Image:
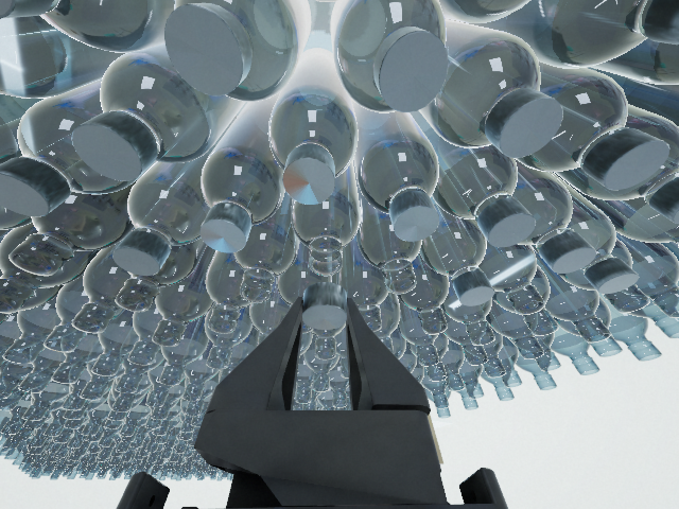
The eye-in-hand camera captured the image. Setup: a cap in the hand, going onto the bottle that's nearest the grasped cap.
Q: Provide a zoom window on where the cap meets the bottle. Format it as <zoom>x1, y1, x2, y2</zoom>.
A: <zoom>270, 230, 390, 350</zoom>
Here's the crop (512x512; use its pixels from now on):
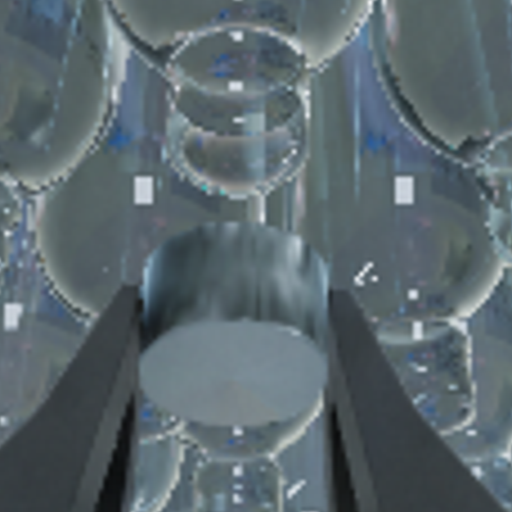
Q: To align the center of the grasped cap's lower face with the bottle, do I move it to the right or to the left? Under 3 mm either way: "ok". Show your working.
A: Leading end at (236, 279), bottle at (238, 151)
Gap along the axis ≈ 28.0 mm
Pushed straight on, it lands at (236, 144)
Its miss has a component of 1.6 px to the left
Scale that way ≈ 5.83 px/mm
Offset = 1.6 / 5.83 = 0.3 mm
Answer: ok
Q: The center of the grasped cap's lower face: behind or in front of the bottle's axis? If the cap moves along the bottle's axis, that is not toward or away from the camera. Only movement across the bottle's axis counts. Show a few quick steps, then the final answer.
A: Leading end at (236, 279), bottle at (238, 151)
Gap along the axis ≈ 28.0 mm
Pushed straight on, it lands at (236, 144)
Its miss has a component of 7.5 px toward the viewer
Scale that way ≈ 3.97 px/mm
Offset = 7.5 / 3.97 = 1.9 mm
Answer: In front
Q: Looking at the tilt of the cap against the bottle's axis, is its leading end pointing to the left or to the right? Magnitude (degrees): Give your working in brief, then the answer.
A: Leading end at (236, 279)
10 mm back along its center line: (234, 336)
If it were straight, that would be at (235, 336)
The difference has a component of 1.2 px to the left
At about 6.82 px/mm, that's 1.2 / 6.82 = 0.2 mm
Its rear end leans asin(0.2 / 10) = 1° that way, so its leading end points to the right
Answer: Right, 1°
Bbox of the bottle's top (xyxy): [166, 101, 308, 198]
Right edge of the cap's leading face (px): (327, 280)
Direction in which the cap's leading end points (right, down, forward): [-0.02, -0.71, 0.71]
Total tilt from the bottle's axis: 1°
